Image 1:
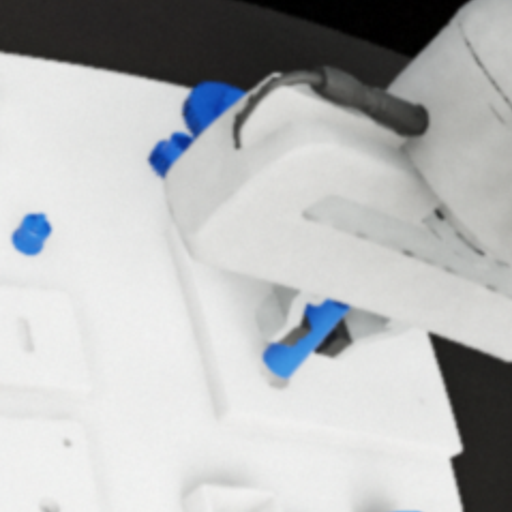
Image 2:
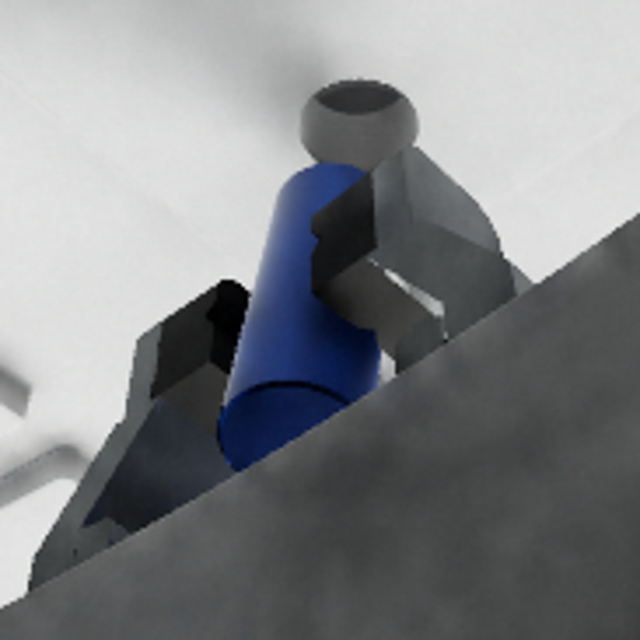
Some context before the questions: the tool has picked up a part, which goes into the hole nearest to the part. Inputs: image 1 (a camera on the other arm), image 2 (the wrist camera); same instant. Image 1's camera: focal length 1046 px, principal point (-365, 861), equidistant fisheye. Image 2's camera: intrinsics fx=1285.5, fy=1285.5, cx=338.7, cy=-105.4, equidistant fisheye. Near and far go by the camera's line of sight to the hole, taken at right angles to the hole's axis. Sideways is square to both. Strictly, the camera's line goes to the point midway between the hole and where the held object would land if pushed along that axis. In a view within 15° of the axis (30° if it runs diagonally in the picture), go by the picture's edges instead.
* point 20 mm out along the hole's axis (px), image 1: (298, 352)
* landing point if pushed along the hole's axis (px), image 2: (333, 162)
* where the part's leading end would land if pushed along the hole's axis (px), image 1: (264, 375)
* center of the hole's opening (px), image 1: (274, 372)
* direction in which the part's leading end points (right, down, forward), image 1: [-0.08, 0.27, 0.96]
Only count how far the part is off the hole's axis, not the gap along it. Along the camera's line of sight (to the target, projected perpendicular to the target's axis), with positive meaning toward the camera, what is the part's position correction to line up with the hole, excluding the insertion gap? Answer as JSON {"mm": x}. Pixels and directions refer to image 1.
{"mm": -7.0}
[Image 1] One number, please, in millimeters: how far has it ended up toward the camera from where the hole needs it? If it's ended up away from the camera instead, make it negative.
+7.0 mm
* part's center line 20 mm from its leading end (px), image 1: (300, 336)
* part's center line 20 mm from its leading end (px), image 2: (319, 293)
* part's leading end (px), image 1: (276, 364)
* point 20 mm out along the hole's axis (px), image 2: (360, 224)
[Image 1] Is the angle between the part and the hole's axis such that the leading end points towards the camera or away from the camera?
towards
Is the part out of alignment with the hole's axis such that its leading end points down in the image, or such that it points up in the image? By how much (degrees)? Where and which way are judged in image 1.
7.2° down
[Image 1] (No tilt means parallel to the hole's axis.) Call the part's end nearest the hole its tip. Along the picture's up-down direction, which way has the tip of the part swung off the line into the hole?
Downward
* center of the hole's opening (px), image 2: (358, 127)
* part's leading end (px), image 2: (333, 213)
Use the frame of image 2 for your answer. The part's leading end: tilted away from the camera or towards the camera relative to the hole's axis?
away
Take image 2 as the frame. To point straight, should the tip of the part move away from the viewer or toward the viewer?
toward
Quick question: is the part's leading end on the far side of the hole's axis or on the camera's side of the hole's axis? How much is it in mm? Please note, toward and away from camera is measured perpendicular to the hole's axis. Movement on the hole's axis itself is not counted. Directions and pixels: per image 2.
6.4 mm to the far side
